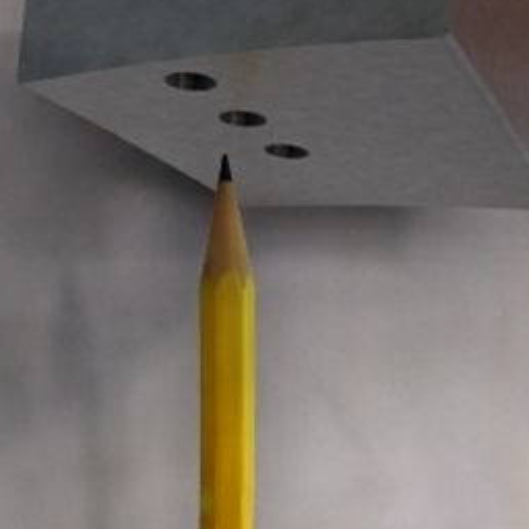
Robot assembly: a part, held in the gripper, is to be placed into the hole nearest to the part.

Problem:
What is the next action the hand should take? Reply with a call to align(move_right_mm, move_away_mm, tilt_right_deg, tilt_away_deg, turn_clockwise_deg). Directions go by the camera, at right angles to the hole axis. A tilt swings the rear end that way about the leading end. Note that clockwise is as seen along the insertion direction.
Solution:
align(2.1, -2.9, -5, -7, 0)

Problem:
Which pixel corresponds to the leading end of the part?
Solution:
(224, 153)

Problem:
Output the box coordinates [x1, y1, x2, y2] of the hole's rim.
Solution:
[218, 110, 267, 126]

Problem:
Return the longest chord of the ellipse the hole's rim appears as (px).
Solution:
49 px

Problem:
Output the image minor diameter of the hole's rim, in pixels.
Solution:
16 px

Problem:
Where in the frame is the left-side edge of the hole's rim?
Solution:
(218, 116)

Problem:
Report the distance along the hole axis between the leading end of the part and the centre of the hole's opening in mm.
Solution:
5 mm

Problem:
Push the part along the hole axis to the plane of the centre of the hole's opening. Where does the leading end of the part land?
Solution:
(227, 124)
